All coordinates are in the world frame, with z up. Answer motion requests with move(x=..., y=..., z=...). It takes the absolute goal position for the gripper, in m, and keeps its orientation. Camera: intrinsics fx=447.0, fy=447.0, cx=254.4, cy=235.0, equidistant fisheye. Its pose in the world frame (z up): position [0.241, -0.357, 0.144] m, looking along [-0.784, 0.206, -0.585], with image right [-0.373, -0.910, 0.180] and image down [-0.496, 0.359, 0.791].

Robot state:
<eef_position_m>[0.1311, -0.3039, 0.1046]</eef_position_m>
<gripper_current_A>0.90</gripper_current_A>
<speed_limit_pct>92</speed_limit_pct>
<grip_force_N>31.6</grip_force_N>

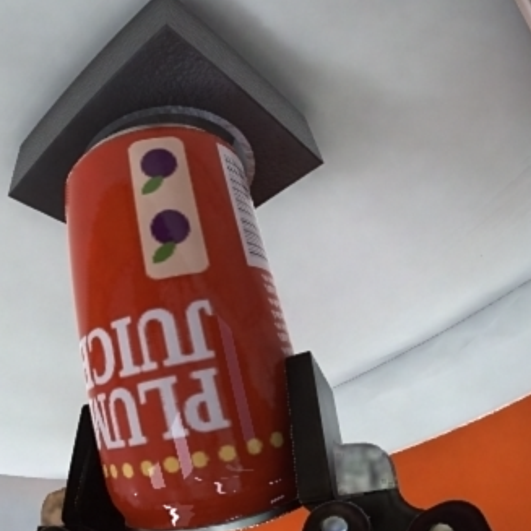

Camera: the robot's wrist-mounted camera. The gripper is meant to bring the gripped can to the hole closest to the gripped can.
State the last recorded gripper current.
0.90 A
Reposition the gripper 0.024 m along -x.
move(x=0.1071, y=-0.3039, z=0.1046)
